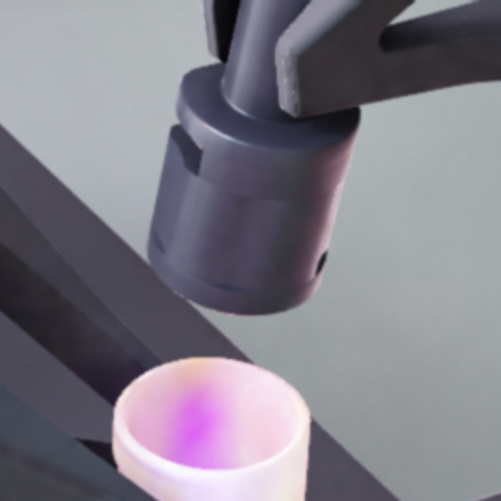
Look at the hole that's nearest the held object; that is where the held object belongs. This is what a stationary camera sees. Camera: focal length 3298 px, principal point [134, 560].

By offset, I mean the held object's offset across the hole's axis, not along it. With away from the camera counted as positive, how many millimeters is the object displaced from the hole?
1.2 mm

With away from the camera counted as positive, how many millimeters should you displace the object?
-1.2 mm

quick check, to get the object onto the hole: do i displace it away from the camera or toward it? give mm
toward the camera, 1.2 mm

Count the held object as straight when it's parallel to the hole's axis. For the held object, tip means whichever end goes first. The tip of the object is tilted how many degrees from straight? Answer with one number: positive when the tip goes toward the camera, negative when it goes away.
-2°

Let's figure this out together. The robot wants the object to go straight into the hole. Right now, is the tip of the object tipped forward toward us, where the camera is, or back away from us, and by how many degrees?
Back away from us, 2 degrees.

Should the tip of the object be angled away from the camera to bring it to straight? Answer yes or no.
no

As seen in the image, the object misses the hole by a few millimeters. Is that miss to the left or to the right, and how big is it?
To the right, 2.0 mm

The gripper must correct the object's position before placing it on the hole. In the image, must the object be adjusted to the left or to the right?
To the left

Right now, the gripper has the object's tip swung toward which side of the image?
Left
